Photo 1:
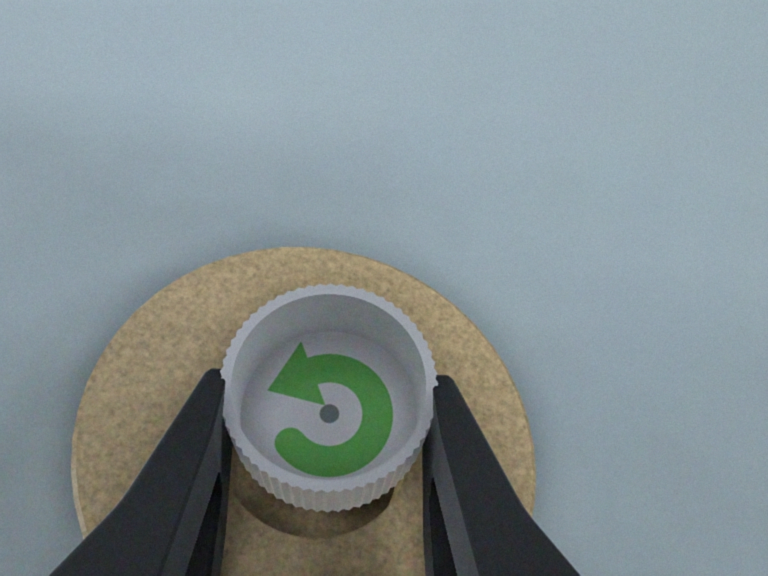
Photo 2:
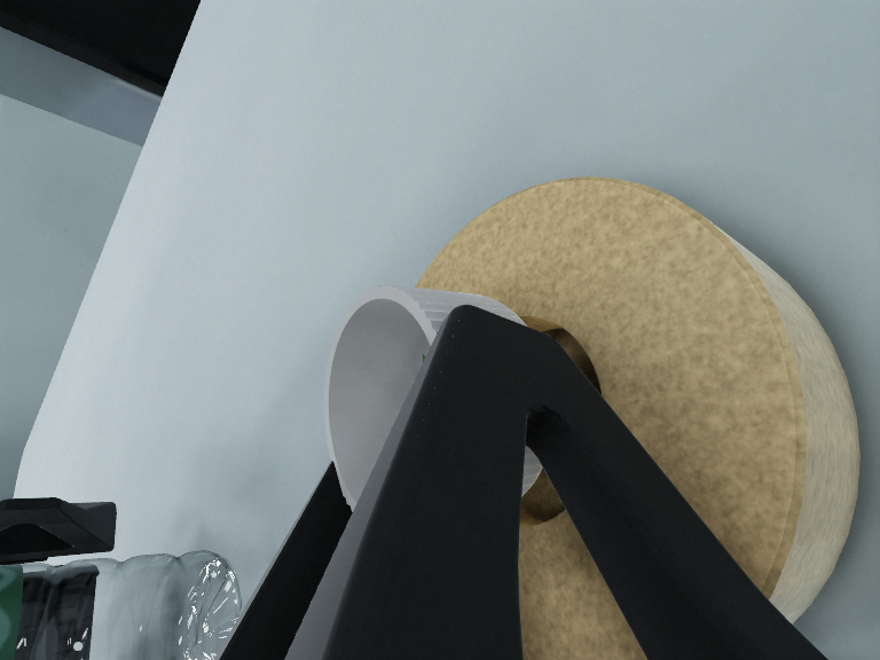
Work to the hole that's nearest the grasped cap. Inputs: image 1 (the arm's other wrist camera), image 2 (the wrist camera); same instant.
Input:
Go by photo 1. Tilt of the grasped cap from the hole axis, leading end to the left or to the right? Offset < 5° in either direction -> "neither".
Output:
Right
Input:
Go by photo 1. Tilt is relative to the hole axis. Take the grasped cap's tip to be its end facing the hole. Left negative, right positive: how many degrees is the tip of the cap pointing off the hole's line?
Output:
6°
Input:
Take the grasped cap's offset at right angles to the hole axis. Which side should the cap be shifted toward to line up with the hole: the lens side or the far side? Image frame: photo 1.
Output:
the lens side
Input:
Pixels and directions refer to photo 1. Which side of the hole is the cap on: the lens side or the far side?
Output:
the far side
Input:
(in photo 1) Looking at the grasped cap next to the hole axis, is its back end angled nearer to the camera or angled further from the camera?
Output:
Nearer
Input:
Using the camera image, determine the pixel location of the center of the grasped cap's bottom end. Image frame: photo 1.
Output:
[329, 416]
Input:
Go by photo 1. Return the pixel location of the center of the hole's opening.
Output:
[315, 441]
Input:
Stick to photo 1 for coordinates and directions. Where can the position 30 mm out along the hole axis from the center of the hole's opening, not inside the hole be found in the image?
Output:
[343, 365]
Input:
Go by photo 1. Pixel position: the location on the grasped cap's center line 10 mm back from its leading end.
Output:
[329, 397]
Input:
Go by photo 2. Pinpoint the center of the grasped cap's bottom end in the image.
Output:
[477, 401]
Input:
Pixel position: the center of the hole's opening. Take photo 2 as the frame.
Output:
[511, 417]
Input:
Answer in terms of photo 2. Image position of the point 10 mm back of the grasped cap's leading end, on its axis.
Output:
[421, 405]
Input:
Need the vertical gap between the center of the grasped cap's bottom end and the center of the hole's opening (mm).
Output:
8.2
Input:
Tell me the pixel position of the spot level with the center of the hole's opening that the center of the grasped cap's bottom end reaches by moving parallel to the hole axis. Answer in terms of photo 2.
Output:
[514, 406]
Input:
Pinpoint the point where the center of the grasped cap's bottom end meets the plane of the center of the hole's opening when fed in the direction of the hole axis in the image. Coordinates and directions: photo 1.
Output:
[322, 435]
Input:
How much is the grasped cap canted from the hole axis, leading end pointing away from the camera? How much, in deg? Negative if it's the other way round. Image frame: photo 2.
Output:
-3
